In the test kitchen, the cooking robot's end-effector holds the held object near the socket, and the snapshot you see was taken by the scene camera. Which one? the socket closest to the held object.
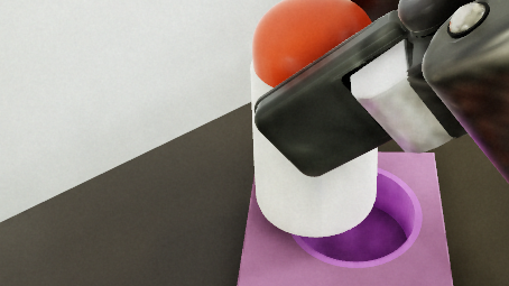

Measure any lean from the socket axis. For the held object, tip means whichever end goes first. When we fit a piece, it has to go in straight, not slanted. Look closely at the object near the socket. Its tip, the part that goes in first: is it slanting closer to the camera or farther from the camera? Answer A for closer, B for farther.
A
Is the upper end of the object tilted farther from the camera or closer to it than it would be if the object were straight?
farther
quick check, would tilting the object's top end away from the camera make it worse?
yes
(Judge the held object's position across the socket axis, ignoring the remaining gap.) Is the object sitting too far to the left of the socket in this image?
Yes
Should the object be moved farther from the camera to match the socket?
No
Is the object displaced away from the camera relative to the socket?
Yes
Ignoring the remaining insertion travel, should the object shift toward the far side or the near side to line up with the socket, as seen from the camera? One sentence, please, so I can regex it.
It should shift toward the near side.
